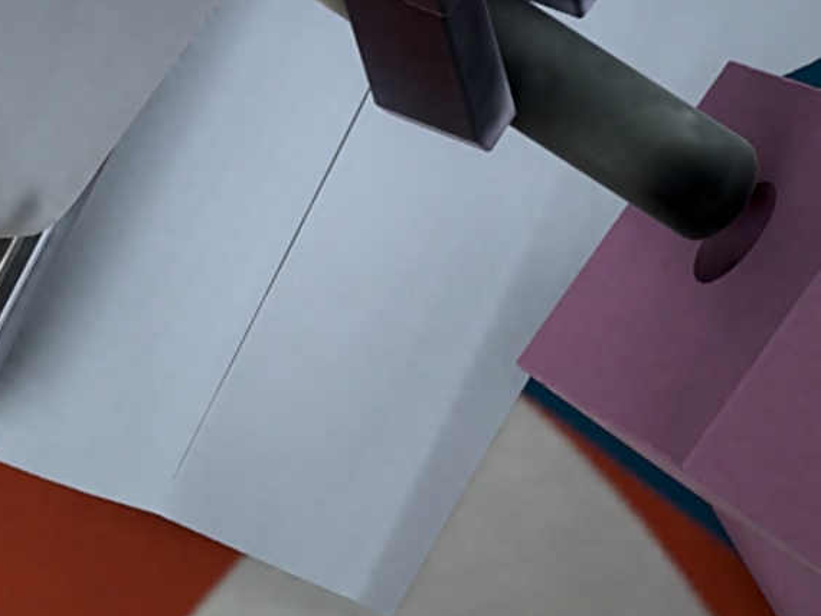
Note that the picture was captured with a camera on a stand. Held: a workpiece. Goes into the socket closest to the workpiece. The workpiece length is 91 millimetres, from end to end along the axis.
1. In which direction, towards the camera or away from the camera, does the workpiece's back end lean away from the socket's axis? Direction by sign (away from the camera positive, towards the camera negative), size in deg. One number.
20
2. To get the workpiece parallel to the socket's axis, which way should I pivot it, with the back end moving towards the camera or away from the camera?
Towards
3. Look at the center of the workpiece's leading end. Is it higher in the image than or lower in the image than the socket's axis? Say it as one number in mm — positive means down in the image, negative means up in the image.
-3.3
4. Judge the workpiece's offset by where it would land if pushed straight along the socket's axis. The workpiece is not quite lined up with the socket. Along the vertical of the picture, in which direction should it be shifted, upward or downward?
Downward
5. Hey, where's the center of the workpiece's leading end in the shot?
(744, 208)
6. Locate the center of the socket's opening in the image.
(734, 232)
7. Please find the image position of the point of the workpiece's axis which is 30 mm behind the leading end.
(554, 86)
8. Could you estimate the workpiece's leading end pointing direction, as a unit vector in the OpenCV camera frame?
[0.83, 0.55, -0.08]
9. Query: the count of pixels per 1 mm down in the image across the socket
7.5
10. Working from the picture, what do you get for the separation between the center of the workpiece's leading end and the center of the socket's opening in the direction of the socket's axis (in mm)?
1.0 mm
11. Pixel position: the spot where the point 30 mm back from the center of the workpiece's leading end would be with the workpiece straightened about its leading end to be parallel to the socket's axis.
(572, 80)
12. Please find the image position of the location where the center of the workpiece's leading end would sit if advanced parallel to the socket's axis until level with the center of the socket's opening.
(750, 212)
